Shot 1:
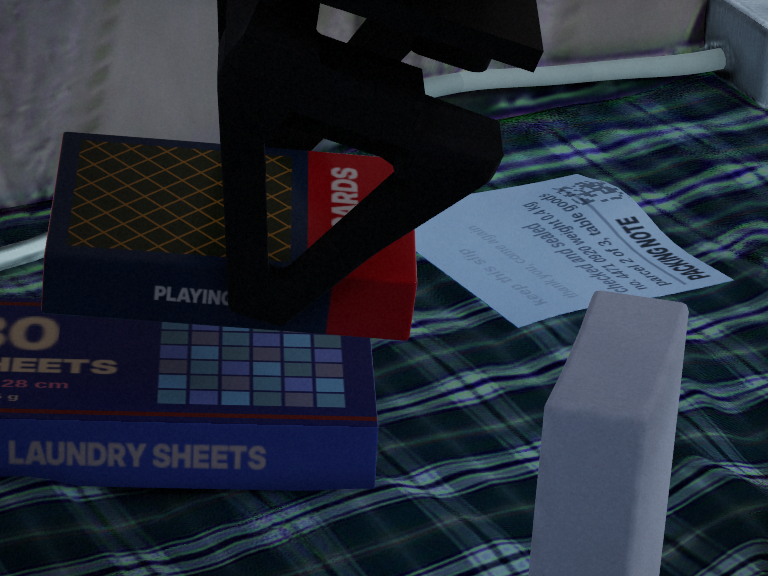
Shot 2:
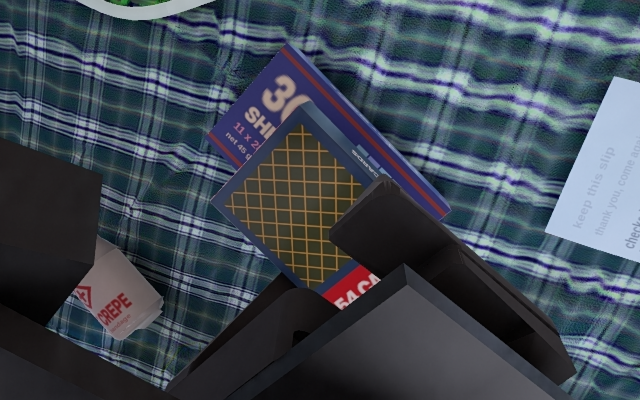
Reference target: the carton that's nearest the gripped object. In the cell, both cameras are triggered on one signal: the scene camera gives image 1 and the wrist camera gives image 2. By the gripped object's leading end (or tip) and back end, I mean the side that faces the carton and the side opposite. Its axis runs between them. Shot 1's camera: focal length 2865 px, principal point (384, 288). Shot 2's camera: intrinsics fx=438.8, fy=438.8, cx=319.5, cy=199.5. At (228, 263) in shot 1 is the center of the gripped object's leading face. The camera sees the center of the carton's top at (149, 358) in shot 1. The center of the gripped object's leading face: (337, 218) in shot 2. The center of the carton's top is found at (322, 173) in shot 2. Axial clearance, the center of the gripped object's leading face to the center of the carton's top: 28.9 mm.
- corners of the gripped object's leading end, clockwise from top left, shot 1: (58, 189), (403, 215), (410, 343), (40, 315)
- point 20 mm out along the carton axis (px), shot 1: (151, 288)
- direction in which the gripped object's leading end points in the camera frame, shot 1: [-0.10, 0.83, 0.54]
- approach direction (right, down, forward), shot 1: [-0.05, 0.89, 0.45]
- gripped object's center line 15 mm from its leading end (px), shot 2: (329, 231)
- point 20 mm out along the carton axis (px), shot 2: (314, 179)
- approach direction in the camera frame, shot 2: [0.19, -0.22, 0.96]
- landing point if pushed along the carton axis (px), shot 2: (345, 203)
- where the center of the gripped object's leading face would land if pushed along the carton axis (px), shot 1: (225, 364)
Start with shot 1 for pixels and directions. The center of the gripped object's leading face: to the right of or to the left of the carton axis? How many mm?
right, 19.5 mm
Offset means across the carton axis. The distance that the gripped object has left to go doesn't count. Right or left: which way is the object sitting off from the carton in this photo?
right
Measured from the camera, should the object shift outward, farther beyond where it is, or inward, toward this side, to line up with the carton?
Outward
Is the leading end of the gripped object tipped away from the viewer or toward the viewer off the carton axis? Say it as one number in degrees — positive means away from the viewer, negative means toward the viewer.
7
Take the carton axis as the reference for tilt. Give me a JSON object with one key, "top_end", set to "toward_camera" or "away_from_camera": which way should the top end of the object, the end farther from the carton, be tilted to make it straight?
{"top_end": "away_from_camera"}
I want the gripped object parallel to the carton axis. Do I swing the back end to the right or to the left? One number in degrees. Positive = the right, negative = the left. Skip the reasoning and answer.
-3
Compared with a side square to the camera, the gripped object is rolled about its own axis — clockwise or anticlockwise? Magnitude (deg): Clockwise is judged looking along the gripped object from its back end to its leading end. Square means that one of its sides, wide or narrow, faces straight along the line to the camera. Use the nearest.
anticlockwise, 1 deg
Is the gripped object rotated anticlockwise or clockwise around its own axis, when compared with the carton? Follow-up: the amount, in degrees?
clockwise, 1 deg
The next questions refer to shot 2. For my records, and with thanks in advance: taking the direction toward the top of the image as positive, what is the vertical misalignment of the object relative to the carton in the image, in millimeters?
-15.5 mm
